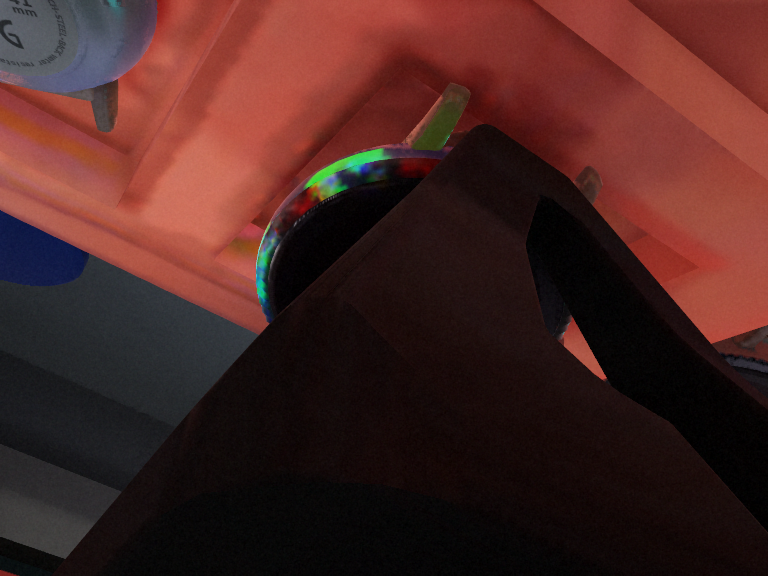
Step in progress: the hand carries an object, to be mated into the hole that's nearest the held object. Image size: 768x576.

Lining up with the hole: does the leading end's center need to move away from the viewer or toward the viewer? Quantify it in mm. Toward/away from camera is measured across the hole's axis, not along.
away, 20.4 mm

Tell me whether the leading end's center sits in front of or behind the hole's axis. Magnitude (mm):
in front, 20.4 mm

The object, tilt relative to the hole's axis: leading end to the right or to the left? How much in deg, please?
left, 8 degrees

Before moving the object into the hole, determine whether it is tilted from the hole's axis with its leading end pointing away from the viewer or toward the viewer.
away
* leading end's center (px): (417, 252)
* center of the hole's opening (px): (428, 262)
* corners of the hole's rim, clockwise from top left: (400, 65), (706, 267), (443, 375), (212, 258)
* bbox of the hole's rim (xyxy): [212, 65, 706, 375]
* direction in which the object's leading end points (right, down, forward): [0.06, -0.66, 0.75]
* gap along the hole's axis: 11.6 mm
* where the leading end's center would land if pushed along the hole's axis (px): (434, 188)
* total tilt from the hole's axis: 20 degrees
